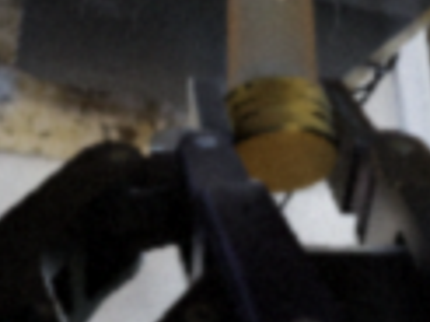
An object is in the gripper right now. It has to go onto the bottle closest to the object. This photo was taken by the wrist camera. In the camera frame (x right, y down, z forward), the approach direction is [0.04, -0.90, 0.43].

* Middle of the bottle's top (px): [272, 95]
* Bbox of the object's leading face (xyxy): [214, 74, 329, 146]
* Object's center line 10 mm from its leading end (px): [276, 143]
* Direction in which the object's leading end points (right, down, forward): [-0.03, -0.78, 0.62]
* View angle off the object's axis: 52°
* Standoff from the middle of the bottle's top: 6.4 mm
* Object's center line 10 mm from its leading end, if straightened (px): [272, 147]
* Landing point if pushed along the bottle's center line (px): [271, 92]

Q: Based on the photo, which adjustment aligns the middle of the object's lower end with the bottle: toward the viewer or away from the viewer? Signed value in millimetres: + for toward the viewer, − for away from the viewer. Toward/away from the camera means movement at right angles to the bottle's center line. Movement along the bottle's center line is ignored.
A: -1.8

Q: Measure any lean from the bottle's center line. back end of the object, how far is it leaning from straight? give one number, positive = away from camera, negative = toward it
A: -12°

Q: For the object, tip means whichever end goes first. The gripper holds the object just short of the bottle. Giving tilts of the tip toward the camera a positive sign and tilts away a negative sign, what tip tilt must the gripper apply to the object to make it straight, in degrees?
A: +12°

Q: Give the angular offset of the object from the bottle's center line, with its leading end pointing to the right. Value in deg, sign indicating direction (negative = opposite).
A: -6
